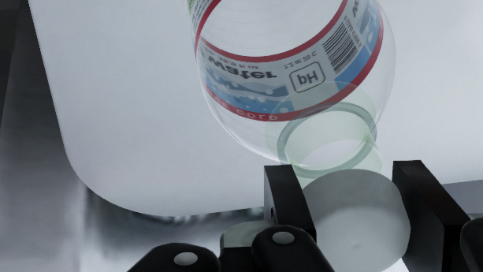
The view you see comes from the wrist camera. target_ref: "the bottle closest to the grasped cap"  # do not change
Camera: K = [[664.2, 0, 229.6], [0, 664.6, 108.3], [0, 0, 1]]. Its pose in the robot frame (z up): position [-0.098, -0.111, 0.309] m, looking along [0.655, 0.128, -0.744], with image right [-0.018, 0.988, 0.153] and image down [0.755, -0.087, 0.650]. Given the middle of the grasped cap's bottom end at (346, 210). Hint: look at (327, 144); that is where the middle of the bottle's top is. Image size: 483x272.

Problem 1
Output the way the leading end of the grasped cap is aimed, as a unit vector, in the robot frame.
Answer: [0.08, 0.10, -0.99]
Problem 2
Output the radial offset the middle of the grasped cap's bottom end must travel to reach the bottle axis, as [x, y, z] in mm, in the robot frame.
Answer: [1.4, 2.2, 0.0]
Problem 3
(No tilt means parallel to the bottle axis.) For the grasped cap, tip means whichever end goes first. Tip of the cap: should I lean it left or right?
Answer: Left.
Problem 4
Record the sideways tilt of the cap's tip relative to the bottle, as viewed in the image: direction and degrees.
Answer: Right, 4°
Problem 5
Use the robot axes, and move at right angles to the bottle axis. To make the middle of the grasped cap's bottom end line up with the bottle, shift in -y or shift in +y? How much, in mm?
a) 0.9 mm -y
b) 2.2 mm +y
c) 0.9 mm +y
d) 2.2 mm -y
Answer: b
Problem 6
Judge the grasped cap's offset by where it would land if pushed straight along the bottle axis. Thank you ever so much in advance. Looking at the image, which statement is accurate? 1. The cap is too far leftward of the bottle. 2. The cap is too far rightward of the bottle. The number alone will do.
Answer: 1
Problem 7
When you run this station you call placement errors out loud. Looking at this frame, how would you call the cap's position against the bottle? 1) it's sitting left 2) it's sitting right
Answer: 1
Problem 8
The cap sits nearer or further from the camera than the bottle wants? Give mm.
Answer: Nearer, 2.1 mm.
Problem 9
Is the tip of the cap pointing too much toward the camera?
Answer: No
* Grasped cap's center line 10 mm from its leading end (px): (354, 241)
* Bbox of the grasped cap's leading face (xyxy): [290, 168, 401, 248]
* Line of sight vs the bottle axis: 47°
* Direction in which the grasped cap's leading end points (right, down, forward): [-0.05, -0.59, 0.81]
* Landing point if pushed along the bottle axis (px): (320, 141)
